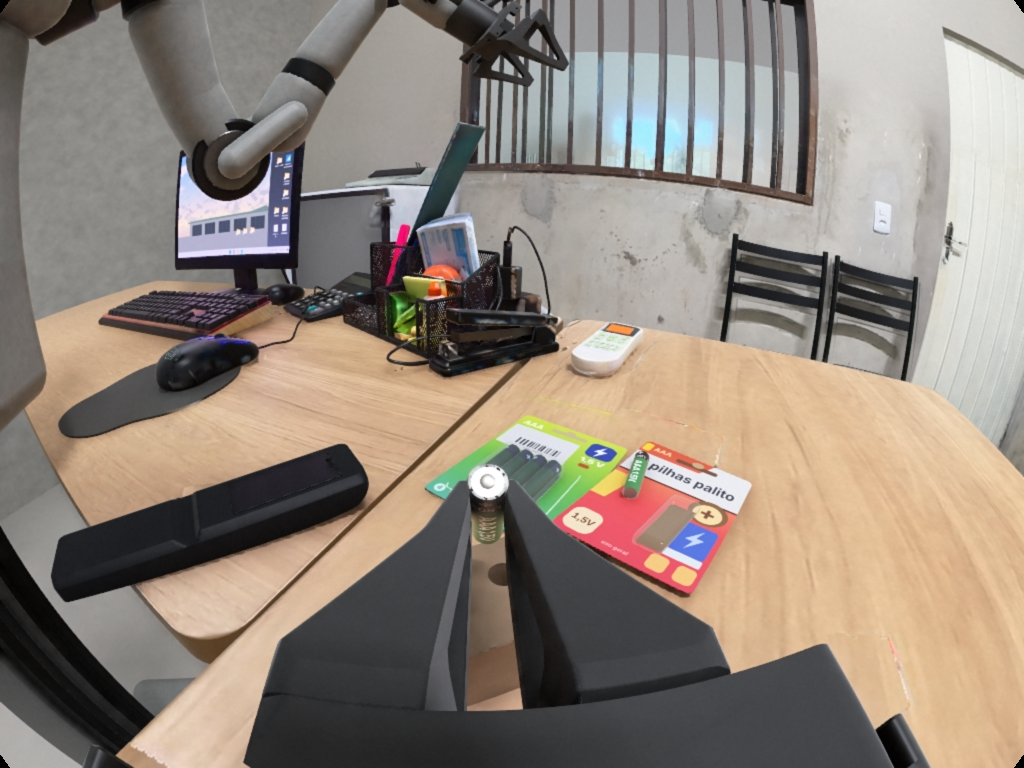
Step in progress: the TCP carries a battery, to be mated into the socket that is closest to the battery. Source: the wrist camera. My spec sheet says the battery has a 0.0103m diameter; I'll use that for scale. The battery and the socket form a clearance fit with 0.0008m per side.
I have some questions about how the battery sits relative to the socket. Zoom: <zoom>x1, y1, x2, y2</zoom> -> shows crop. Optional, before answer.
<zoom>360, 400, 630, 670</zoom>
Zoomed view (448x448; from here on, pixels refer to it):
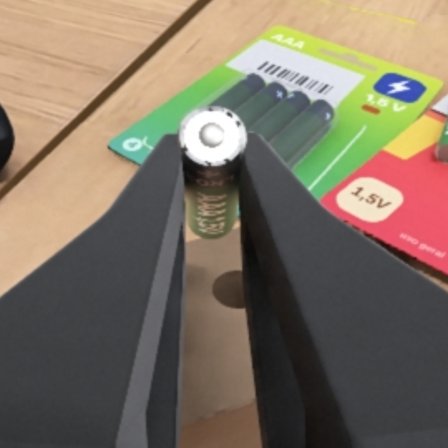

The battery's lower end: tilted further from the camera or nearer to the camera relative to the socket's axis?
further

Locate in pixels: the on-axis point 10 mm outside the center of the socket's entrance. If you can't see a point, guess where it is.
(239, 259)

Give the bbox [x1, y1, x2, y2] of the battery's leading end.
[185, 192, 236, 240]

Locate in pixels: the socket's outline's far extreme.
(238, 270)

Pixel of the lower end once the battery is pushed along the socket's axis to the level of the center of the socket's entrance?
(210, 296)

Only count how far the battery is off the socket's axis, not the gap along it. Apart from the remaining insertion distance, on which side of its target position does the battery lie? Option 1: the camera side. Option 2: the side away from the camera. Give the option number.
1

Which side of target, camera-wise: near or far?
Near.

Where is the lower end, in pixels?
(211, 215)

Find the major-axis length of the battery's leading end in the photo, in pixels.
51

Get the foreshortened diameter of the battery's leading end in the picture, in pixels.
48

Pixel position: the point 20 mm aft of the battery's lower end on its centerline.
(211, 185)

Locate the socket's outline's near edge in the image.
(238, 308)

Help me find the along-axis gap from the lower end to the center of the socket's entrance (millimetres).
25.3

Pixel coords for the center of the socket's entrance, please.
(238, 289)

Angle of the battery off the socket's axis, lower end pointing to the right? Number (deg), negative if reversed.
-1

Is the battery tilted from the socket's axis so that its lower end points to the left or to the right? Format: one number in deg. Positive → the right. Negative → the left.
-1

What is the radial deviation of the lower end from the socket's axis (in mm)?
6.6
